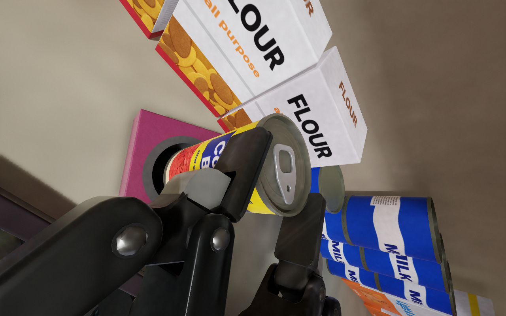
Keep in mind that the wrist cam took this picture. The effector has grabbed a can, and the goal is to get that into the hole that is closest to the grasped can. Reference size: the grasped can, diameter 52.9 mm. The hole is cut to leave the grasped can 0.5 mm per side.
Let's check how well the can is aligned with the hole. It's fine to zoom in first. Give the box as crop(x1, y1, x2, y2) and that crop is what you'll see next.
crop(130, 60, 340, 270)
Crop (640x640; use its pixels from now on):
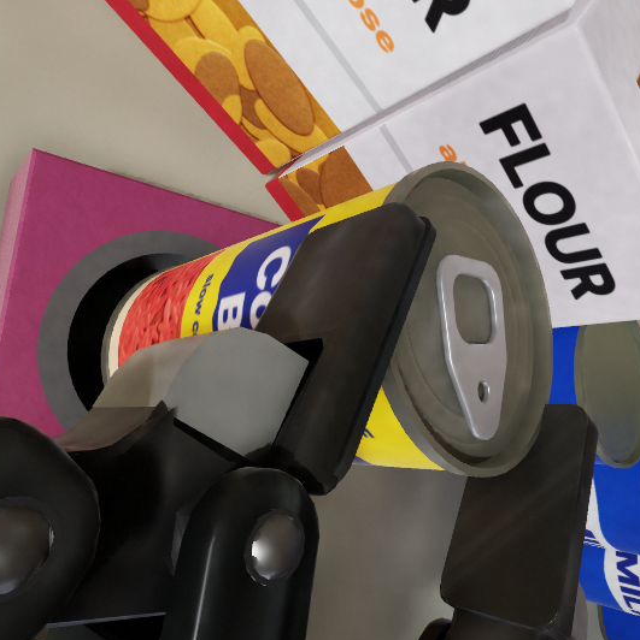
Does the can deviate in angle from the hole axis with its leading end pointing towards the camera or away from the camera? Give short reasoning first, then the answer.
If it were straight, the can would be seen about 25° from end-on
It's seen about 30° from end-on
Its tail end leans 30 - 25 = 5° away from the camera, so its leading end points towards the camera
Answer: towards
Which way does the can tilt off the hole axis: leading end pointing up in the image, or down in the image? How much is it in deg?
down, 1°
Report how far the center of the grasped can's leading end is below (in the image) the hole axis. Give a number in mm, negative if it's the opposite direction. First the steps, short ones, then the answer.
Leading end at [199, 358], hole at [174, 347]
Gap along the axis ≈ 3.6 mm
Pushed straight in, it lands at [193, 358]
Its miss has a component of 13.2 px down in the image
Scale that way ≈ 3.54 px/mm
Offset = 13.2 / 3.54 = 3.7 mm
Answer: +3.7
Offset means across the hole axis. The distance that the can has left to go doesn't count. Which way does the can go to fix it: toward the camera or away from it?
Toward the camera, 5.1 mm.
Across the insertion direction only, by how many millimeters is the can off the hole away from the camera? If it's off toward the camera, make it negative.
+5.1 mm
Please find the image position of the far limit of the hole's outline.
[258, 338]
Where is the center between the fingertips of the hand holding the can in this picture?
[469, 321]
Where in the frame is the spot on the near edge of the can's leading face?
[101, 371]
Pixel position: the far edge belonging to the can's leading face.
[274, 348]
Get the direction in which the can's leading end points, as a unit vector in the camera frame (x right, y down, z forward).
[-0.74, 0.15, 0.66]
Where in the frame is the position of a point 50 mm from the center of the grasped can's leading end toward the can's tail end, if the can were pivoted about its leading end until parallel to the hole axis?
[303, 347]
